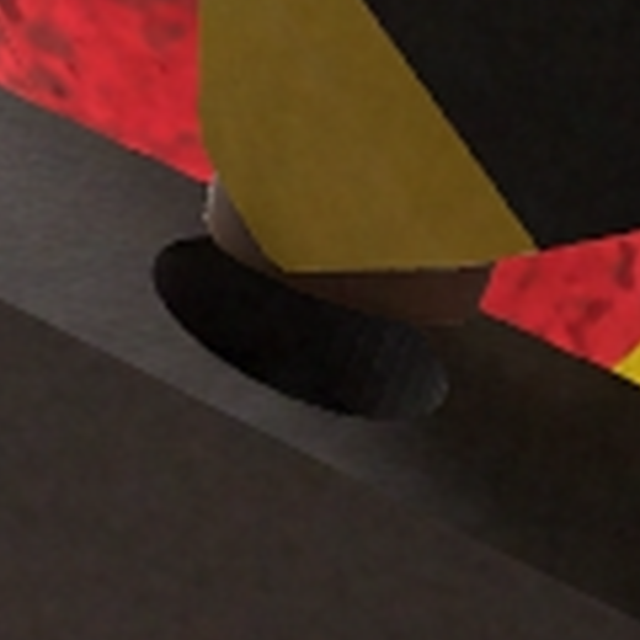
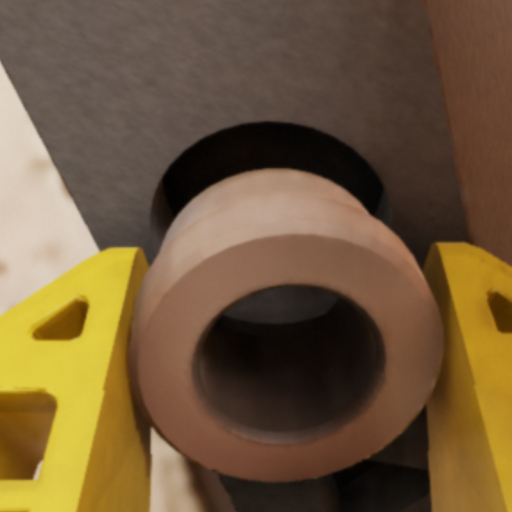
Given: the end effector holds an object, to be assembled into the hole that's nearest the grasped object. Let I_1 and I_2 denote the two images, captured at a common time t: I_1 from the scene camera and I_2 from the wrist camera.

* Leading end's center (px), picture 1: [336, 270]
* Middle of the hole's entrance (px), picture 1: [299, 318]
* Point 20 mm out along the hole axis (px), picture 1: [369, 142]
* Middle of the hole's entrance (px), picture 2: [271, 231]
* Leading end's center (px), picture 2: [271, 270]
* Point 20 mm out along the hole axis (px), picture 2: [267, 327]
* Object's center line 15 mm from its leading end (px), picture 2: [283, 333]
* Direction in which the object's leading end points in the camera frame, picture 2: [-0.10, -0.50, 0.86]
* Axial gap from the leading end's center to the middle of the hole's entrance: 6 mm
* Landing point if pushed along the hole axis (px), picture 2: [272, 242]
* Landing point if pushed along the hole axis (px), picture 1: [314, 326]

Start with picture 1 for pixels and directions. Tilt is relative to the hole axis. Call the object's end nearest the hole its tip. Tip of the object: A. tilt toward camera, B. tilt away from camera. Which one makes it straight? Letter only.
B

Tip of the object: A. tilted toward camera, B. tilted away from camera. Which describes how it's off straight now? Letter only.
A

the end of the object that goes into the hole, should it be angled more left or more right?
left

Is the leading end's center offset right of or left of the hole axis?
Right

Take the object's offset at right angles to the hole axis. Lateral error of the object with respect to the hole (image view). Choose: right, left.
Right

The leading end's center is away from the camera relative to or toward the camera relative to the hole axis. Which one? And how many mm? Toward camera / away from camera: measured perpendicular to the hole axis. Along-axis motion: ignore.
0 mm
